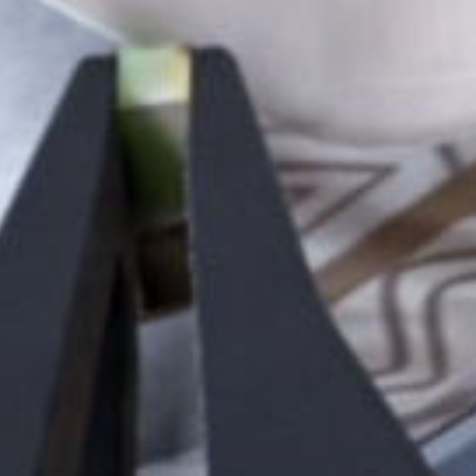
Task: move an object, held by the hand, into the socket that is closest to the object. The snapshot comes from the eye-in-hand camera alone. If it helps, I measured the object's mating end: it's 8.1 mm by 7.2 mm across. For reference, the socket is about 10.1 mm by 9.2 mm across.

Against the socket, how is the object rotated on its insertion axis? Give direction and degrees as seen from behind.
Clockwise 7°

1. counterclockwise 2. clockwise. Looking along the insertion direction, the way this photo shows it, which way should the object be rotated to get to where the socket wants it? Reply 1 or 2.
1

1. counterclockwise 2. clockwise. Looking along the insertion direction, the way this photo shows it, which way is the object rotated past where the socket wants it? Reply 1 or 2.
2

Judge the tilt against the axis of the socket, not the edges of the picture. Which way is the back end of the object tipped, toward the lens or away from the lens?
Away from the lens

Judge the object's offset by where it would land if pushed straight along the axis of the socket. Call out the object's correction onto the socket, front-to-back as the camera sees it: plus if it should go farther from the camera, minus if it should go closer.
+2.8 mm

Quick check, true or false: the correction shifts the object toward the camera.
False

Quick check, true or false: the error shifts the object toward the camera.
True

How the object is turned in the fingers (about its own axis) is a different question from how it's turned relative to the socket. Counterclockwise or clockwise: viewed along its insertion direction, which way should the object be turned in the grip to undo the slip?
It should be turned clockwise in the grip.

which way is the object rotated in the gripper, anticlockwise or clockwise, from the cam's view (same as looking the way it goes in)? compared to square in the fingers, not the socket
anticlockwise

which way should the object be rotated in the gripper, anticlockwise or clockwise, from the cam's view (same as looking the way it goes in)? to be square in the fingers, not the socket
clockwise
